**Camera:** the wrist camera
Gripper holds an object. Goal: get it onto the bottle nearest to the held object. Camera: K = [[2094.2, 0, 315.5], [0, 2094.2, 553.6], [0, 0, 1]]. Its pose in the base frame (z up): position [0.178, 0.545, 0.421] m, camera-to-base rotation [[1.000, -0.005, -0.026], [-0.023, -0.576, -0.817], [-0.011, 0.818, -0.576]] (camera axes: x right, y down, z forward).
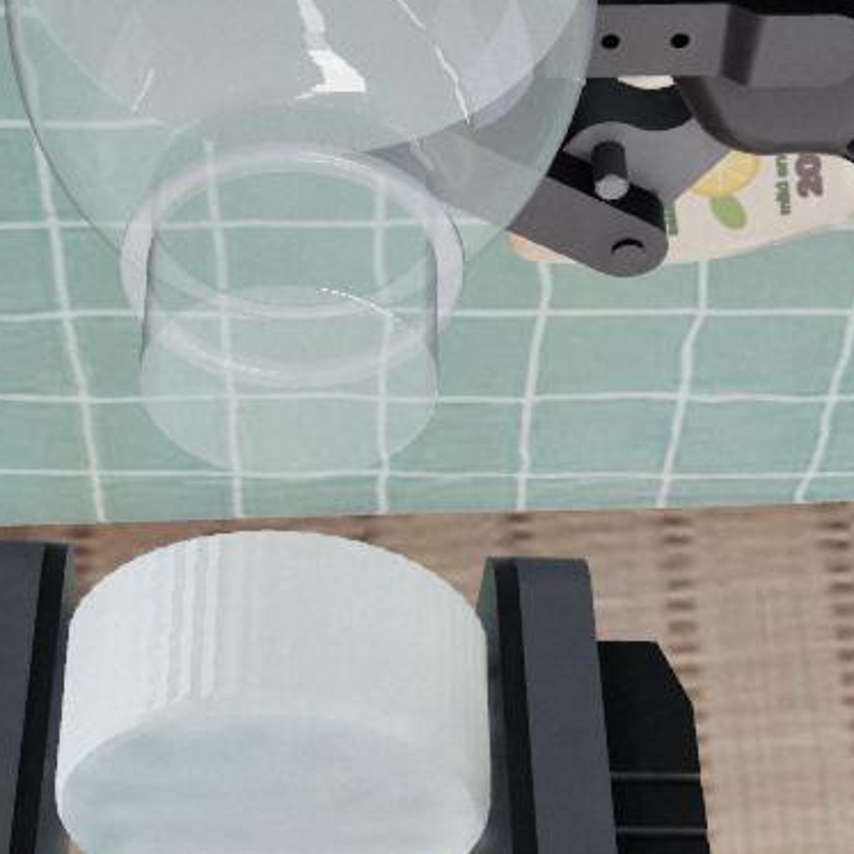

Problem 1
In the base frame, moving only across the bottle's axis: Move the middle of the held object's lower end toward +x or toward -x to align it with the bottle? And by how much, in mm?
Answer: 0.3 mm -x
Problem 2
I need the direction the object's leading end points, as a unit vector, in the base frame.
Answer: [0.00, -0.02, -1.00]
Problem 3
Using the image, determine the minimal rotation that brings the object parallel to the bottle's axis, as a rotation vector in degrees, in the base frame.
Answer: [1, 0, 0]
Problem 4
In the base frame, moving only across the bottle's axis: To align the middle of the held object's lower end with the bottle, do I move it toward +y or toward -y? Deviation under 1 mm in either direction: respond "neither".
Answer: -y
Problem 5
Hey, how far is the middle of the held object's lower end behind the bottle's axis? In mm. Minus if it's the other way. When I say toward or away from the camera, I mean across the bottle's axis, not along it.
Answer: -12.1
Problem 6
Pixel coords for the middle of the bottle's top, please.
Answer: (288, 389)
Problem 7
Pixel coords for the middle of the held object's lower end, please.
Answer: (277, 654)
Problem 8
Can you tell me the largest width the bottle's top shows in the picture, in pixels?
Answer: 302
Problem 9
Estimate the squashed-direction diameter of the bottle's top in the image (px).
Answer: 193
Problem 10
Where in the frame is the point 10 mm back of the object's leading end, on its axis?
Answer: (273, 774)
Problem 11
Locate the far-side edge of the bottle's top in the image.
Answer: (286, 481)
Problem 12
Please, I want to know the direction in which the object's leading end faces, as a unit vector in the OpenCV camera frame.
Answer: [0.02, -0.80, 0.59]
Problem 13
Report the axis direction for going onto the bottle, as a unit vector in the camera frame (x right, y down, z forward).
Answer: [0.01, -0.82, 0.58]
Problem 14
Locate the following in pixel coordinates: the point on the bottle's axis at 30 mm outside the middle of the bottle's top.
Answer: (281, 685)
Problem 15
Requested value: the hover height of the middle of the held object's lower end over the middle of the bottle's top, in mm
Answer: 34.8
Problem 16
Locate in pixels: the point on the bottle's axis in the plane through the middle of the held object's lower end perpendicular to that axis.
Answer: (280, 738)
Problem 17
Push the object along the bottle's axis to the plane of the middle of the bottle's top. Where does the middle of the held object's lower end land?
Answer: (286, 295)
